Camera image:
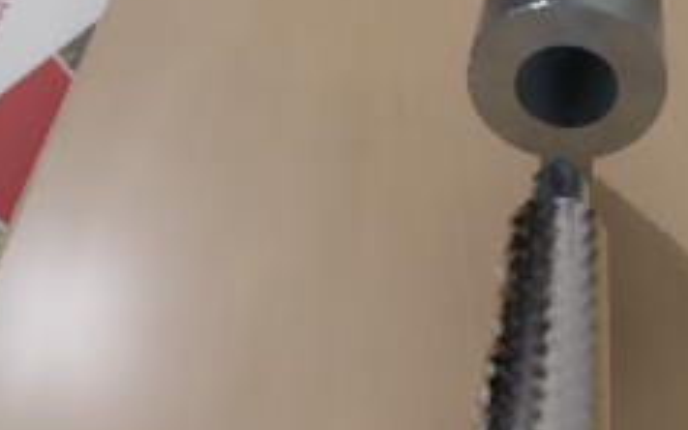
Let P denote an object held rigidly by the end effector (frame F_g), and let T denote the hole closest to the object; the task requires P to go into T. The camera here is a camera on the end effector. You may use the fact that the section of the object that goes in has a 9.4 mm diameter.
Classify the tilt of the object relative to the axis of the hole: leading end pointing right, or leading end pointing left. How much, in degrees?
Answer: 1 degree left
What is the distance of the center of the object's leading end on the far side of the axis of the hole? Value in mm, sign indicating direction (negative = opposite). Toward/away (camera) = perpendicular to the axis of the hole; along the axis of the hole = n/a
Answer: 5.4
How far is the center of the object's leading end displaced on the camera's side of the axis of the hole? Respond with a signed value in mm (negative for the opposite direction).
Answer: -5.4
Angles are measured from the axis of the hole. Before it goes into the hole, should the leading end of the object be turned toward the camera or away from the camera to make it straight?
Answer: toward
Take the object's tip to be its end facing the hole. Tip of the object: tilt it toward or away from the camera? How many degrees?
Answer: Toward, 9°
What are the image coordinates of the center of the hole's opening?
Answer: (566, 88)
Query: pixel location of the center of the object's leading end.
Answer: (560, 161)
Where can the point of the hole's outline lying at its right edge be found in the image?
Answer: (619, 92)
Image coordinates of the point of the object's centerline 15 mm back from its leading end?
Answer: (552, 262)
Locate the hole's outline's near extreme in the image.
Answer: (570, 45)
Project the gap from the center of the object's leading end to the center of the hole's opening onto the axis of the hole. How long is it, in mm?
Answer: 5.2 mm
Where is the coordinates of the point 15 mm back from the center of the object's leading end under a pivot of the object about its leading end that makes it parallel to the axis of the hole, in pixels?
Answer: (549, 281)
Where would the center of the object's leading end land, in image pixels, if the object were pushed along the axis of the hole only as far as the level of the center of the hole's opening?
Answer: (563, 127)
